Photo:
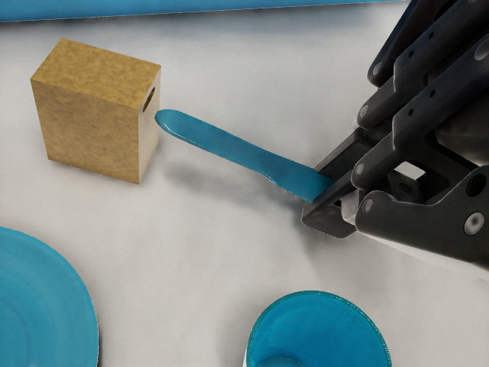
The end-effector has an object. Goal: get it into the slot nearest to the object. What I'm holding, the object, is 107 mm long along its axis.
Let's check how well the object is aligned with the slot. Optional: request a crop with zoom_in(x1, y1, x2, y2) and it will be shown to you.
zoom_in(120, 50, 310, 240)
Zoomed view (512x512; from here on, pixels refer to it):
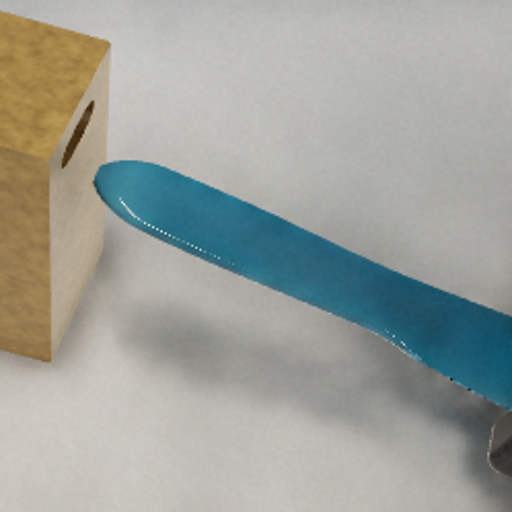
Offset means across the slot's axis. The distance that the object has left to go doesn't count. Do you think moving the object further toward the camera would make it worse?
No
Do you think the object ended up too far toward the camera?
No
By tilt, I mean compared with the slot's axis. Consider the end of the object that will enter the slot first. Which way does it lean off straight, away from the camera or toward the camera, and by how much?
Toward the camera, 9°
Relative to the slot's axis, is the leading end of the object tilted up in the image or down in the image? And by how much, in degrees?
8° up
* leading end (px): (96, 173)
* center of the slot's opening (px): (78, 133)
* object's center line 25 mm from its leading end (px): (253, 241)
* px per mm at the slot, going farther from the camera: 1.7
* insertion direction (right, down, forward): [-0.96, -0.27, 0.01]
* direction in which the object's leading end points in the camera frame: [-0.91, -0.38, -0.15]
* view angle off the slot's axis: 77°
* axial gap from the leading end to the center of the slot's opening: 3.6 mm
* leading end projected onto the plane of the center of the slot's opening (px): (73, 167)
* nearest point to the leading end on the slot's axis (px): (101, 140)
